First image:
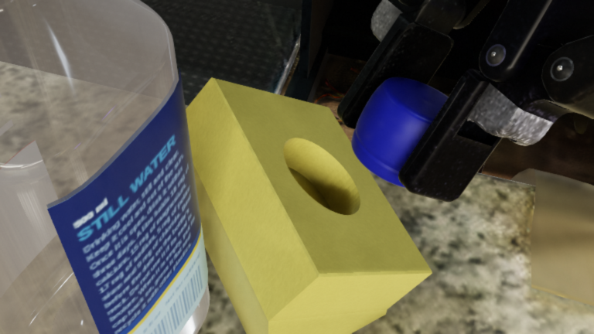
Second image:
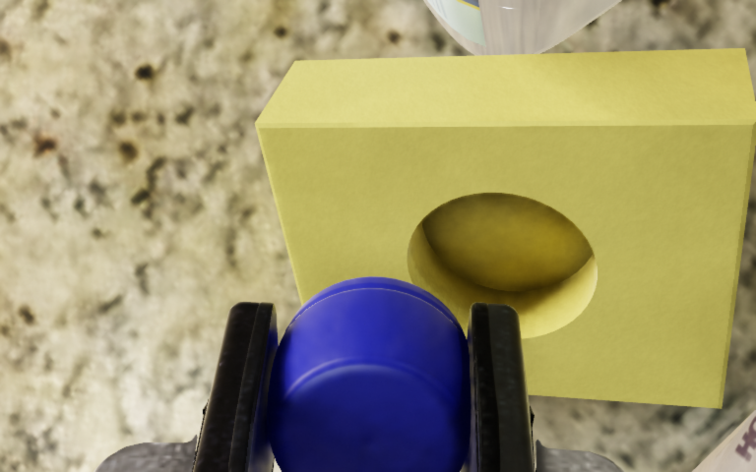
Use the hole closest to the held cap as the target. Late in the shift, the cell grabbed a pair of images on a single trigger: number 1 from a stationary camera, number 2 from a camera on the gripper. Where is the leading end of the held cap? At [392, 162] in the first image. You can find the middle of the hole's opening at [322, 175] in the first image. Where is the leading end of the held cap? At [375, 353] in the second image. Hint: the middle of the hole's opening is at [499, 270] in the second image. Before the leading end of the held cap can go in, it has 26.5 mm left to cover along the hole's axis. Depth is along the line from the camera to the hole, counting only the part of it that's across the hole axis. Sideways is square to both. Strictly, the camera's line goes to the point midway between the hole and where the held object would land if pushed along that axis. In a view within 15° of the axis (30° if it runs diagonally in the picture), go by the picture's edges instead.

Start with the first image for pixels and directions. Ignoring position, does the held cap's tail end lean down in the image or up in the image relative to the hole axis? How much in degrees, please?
17 degrees up
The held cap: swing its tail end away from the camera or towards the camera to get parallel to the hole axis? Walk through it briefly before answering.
If it were straight, the held cap would be seen about 68° from end-on
It's seen about 64° from end-on
Its tail end leans 68 - 64 = 4° towards the camera, so its leading end points away from the camera
So: away
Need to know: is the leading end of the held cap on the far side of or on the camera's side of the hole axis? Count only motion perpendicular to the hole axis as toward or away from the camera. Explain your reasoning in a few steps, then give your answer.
The first image: leading end at [392, 162], hole at [322, 175]
The second image: leading end at [375, 353], hole at [499, 270]
Let g be the gap along the axis, d the offset away from the first image's camera, and s the offset downward in the first image
s ≈ 12.9 mm
In the first image it looks 18.6 mm out along the axis: 0.9 g + 0.44 d - 0.01 s = 18.6
In the second image it looks -17.0 mm across the axis (right is positive): 0.65 d - 0.76 s = -17.0
Solving: g = 26.2 mm, d = -11.1 mm
So: camera's side
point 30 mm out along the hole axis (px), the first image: [380, 117]
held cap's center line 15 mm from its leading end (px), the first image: [413, 123]
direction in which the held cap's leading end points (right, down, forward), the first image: [-0.36, 0.79, 0.50]
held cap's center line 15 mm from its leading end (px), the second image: [371, 408]
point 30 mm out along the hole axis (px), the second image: [476, 392]
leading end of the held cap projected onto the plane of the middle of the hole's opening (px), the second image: [408, 252]
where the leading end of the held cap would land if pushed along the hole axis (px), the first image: [338, 213]
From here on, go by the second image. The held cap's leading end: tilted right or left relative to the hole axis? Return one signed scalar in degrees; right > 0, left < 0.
-8
